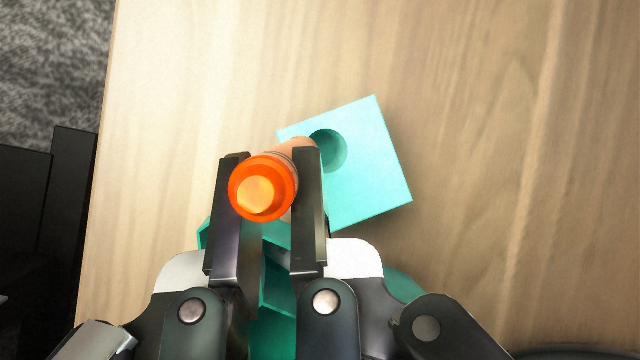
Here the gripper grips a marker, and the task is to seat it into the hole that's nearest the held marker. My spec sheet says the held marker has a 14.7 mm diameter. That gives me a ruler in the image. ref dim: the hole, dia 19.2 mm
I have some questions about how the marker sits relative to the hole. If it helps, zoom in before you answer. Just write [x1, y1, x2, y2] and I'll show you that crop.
[200, 60, 340, 200]
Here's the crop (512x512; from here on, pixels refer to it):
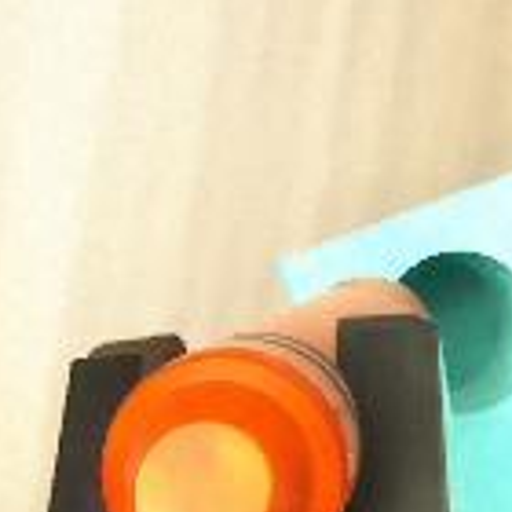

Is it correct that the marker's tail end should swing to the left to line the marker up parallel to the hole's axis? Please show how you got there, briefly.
Leading end at (370, 338)
50 mm back along its center line: (325, 379)
If it were straight, that would be at (404, 357)
The difference has a component of 78.4 px to the left
At about 11.29 px/mm, that's 78.4 / 11.29 = 6.9 mm
Its tail end leans asin(6.9 / 50) = 8° that way, so its leading end points to the right
Answer: no

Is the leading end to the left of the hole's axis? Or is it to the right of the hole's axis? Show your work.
Leading end at (370, 338), hole at (459, 333)
Gap along the axis ≈ 4.4 mm
Pushed straight in, it lands at (368, 337)
Its miss has a component of 90.7 px to the left
Scale that way ≈ 8.54 px/mm
Offset = 90.7 / 8.54 = 10.6 mm
Answer: left

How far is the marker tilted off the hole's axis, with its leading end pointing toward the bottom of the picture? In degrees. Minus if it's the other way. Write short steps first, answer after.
Leading end at (370, 338)
50 mm back along its center line: (325, 379)
If it were straight, that would be at (404, 357)
The difference has a component of 21.9 px toward the bottom of the picture
At about 11.29 px/mm, that's 21.9 / 11.29 = 1.9 mm
Its tail end leans asin(1.9 / 50) = 2° that way, so its leading end points toward the top of the picture
Answer: -2

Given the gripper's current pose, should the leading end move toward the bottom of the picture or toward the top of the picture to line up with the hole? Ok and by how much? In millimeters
up, 0.4 mm
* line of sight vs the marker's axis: 6°
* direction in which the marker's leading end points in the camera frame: [0.05, -0.12, 0.99]
